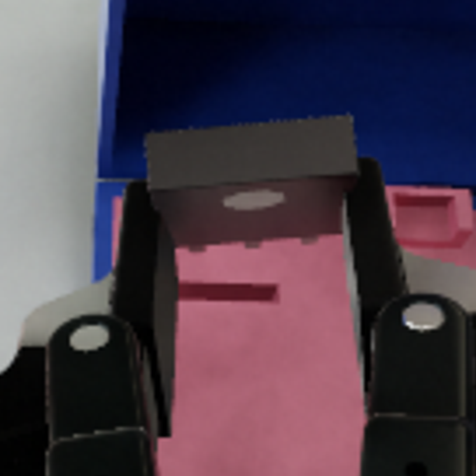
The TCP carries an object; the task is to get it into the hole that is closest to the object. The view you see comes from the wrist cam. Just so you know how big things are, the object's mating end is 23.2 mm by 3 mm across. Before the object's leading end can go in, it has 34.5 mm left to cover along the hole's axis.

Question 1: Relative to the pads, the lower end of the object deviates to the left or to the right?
left
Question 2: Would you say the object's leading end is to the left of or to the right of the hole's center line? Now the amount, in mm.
3.2 mm right
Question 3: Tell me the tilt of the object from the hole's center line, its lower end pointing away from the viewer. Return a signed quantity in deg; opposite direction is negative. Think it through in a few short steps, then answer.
Lower end at [252, 245]
50 mm back along its center line: [250, 161]
If it were straight, that would be at [299, 114]
The difference has a component of 56.5 px toward the viewer
At about 5.91 px/mm, that's 56.5 / 5.91 = 9.6 mm
Its rear end leans asin(9.6 / 50) = 11° that way, so its lower end points away from the viewer
Answer: 11
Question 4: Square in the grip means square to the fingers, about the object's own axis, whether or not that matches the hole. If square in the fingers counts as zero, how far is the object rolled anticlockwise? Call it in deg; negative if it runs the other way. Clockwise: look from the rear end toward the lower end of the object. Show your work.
Across its lower end, its midline runs from [192, 250] to [312, 240]
Square in the fingers, that would run from [192, 249] to [312, 242]
So it's rolled about 1° anticlockwise
Answer: 1
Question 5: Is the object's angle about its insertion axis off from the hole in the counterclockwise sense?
Yes.
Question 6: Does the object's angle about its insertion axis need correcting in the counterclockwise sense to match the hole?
No.
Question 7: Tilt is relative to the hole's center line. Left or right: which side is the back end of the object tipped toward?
Left
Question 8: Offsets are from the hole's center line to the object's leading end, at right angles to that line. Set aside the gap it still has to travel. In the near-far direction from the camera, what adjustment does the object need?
Move it farther from the camera.
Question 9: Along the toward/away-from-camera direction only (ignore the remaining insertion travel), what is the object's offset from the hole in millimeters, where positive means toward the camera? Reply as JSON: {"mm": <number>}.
{"mm": 3.4}
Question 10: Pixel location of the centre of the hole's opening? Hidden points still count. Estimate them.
[218, 291]
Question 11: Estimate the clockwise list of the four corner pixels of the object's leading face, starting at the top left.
[192, 245], [311, 235], [312, 245], [193, 255]
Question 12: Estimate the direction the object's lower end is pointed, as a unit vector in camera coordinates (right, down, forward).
[0.10, 0.35, 0.93]
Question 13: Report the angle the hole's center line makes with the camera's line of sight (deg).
22
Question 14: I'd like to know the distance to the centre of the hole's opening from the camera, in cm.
27.5 cm
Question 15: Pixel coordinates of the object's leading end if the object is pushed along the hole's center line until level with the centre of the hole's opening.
[228, 311]
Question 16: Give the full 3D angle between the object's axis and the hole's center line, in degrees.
12
